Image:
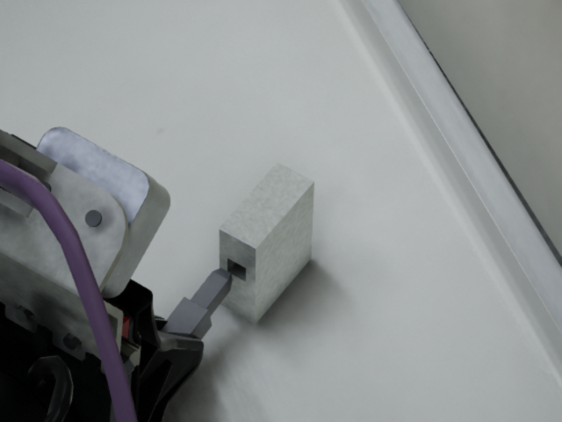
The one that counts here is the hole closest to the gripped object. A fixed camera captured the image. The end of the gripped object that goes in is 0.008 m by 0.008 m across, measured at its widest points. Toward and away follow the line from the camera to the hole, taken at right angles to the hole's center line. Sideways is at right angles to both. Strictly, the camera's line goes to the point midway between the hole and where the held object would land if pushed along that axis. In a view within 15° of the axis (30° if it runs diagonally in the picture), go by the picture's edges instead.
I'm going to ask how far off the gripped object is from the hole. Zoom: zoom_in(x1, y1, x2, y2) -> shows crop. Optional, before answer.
zoom_in(160, 240, 260, 340)
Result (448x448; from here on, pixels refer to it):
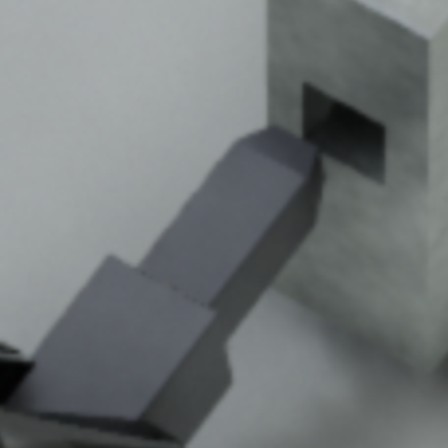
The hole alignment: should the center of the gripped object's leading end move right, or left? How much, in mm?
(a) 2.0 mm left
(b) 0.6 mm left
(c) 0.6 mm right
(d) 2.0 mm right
d
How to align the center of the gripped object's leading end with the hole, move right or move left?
Right
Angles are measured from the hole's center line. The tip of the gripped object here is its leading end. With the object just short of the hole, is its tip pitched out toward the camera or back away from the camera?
Out toward the camera
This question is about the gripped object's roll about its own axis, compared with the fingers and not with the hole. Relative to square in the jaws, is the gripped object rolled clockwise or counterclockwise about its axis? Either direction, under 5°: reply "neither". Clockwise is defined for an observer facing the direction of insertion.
neither
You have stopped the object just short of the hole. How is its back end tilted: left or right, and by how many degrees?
Right, 4°
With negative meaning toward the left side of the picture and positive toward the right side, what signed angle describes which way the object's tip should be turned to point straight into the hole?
+4°
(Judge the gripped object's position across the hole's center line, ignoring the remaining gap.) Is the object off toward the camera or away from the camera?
away from the camera
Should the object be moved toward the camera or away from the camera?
toward the camera
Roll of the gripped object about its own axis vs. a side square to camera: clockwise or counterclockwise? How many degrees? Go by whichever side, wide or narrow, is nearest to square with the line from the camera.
Counterclockwise, 23°
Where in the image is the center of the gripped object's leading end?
(299, 149)
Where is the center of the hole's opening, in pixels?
(343, 133)
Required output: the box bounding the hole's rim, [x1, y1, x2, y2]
[302, 80, 385, 187]
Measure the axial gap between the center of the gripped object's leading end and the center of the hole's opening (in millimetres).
1.8 mm
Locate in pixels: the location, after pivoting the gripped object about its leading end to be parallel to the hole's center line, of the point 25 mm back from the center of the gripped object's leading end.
(135, 337)
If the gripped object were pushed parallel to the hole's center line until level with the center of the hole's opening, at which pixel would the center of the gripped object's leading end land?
(311, 136)
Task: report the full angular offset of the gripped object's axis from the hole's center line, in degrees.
8°
